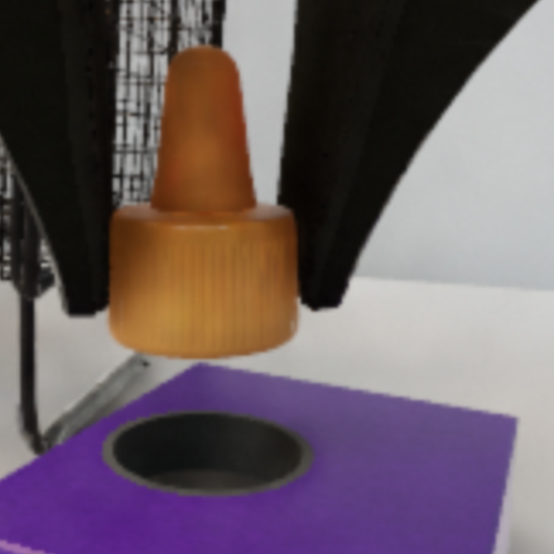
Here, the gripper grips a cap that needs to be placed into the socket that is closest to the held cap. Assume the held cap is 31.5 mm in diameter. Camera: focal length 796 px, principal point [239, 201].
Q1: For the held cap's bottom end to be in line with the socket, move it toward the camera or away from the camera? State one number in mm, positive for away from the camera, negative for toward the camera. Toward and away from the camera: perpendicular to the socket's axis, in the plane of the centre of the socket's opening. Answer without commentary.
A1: +2
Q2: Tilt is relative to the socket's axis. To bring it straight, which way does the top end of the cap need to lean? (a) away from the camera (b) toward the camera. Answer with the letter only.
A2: a
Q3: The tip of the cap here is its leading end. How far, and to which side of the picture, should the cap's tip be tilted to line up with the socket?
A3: 3° to the left
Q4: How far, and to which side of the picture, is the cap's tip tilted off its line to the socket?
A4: 3° to the right
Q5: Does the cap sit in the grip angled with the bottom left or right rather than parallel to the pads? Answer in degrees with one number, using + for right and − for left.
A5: 0
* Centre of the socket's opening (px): [208, 447]
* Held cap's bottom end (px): [203, 329]
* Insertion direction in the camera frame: [-0.05, 0.99, 0.09]
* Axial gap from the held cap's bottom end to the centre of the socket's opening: 21 mm
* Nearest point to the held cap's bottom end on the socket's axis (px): [213, 326]
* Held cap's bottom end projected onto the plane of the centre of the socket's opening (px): [198, 451]
